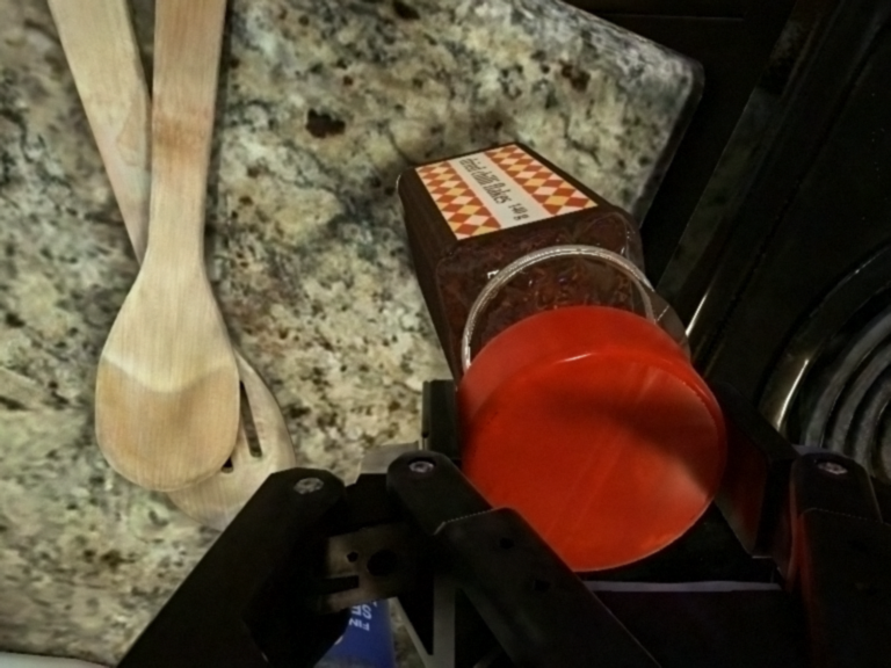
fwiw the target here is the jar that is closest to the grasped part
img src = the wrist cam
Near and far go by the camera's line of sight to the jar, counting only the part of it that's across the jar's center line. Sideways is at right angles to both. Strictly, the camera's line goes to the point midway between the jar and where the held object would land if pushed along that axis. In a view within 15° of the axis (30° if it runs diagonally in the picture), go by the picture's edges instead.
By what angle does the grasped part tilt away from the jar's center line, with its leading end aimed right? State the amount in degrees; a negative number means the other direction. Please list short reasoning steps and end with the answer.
Leading end at (573, 415)
20 mm back along its center line: (592, 466)
If it were straight, that would be at (604, 465)
The difference has a component of 10.3 px left
At about 4.87 px/mm, that's 10.3 / 4.87 = 2.1 mm
Its back end leans asin(2.1 / 20) = 6° that way, so its leading end points right
Answer: +6

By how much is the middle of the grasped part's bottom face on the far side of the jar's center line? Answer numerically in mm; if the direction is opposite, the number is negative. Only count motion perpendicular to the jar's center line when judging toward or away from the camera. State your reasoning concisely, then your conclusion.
Leading end at (573, 415), jar at (590, 381)
Gap along the axis ≈ 6.3 mm
Pushed straight on, it lands at (565, 402)
Its miss has a component of 4.0 px farther from the camera
Scale that way ≈ 3.5 px/mm
Offset = 4.0 / 3.5 = 1.1 mm
Answer: +1.1
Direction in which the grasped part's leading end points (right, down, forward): [-0.03, -0.41, 0.91]
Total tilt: 7 degrees
